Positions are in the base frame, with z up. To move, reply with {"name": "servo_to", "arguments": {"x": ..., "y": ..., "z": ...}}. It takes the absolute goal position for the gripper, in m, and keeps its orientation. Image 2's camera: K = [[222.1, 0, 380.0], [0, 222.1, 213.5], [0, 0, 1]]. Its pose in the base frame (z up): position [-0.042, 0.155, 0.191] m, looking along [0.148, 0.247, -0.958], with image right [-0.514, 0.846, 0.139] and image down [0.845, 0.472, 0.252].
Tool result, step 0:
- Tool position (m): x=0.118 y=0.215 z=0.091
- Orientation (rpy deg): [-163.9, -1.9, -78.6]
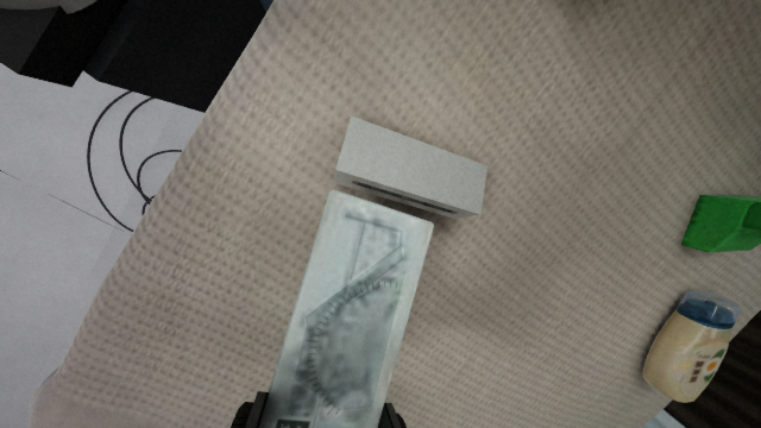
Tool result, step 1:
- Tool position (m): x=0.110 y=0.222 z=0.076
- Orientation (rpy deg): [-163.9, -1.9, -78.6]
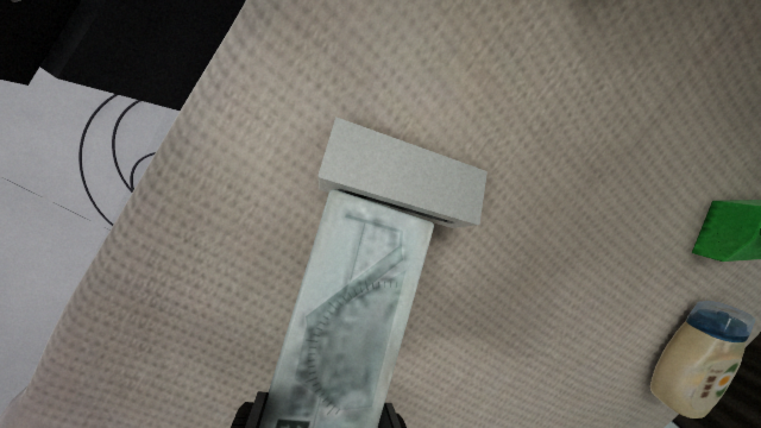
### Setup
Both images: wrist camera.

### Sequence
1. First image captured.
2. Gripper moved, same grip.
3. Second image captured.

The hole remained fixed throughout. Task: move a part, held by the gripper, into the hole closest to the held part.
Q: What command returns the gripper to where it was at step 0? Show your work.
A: Now at x=0.110 y=0.222 z=0.076
Move by x=0.008 y=-0.007 z=0.015
x: 0.110 + 0.008 = 0.118
y: 0.222 - 0.007 = 0.215
z: 0.076 + 0.015 = 0.091
Final answer: {"name": "servo_to", "arguments": {"x": 0.118, "y": 0.215, "z": 0.091}}

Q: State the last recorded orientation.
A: [-163.9, -1.9, -78.6]

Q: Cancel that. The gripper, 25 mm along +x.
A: {"name": "servo_to", "arguments": {"x": 0.135, "y": 0.222, "z": 0.076}}
